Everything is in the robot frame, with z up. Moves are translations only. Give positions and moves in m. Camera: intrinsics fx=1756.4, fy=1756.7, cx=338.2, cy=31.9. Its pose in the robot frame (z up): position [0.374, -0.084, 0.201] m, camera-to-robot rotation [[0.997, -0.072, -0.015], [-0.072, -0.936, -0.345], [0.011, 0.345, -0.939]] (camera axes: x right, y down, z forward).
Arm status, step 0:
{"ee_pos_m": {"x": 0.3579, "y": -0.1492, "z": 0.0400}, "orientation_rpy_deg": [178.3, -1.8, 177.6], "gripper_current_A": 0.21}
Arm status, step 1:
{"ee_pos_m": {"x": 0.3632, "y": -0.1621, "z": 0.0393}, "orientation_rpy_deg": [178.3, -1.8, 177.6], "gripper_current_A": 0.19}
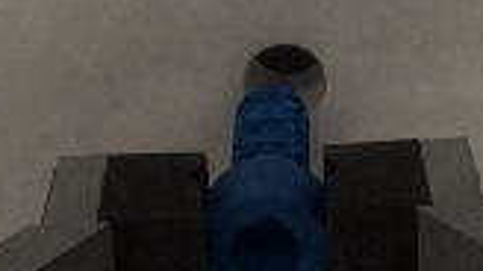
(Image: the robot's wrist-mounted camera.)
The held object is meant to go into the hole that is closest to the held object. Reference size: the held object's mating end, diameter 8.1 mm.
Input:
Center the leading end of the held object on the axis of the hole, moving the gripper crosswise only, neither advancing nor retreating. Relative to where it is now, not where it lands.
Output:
{"x": 0.0015, "y": 0.0030, "z": 0.0000}
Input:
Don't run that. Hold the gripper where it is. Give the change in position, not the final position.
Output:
{"x": 0.0000, "y": 0.0000, "z": 0.0000}
